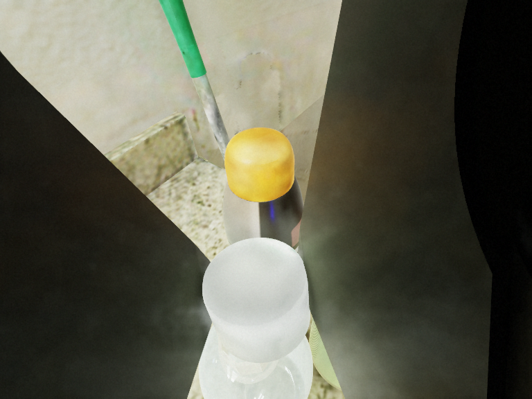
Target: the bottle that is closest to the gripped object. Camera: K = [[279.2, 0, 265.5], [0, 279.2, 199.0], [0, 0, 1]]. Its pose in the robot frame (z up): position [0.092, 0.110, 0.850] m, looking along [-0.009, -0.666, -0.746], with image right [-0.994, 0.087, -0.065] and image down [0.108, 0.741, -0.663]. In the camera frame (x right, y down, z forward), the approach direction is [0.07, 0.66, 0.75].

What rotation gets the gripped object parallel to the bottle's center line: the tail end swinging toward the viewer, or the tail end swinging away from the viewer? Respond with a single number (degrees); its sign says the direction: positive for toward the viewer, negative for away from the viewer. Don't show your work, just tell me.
10.7

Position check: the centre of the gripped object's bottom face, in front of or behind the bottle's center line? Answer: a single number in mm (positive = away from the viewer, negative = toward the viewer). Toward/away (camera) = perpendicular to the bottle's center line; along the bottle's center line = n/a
-6.2

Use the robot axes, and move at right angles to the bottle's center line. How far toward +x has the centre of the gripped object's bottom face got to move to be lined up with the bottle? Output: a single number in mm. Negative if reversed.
9.2

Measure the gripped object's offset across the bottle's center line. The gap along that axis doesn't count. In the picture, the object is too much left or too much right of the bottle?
Too much right

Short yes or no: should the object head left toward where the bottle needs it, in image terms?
Yes

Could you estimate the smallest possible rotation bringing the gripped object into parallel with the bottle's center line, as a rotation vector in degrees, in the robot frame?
[-10, -2, 0]

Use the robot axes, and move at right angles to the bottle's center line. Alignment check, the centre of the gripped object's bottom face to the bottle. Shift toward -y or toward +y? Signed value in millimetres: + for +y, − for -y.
-4.0

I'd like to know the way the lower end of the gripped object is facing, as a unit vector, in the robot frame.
[-0.04, 0.18, -0.98]
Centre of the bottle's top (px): [245, 334]
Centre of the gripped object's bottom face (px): [262, 312]
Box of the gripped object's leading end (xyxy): [215, 273, 310, 363]
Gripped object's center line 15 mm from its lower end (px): [255, 283]
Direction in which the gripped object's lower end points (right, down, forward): [0.12, 0.78, 0.61]
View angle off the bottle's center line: 17.5 degrees
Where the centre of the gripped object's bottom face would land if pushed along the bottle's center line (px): [268, 342]
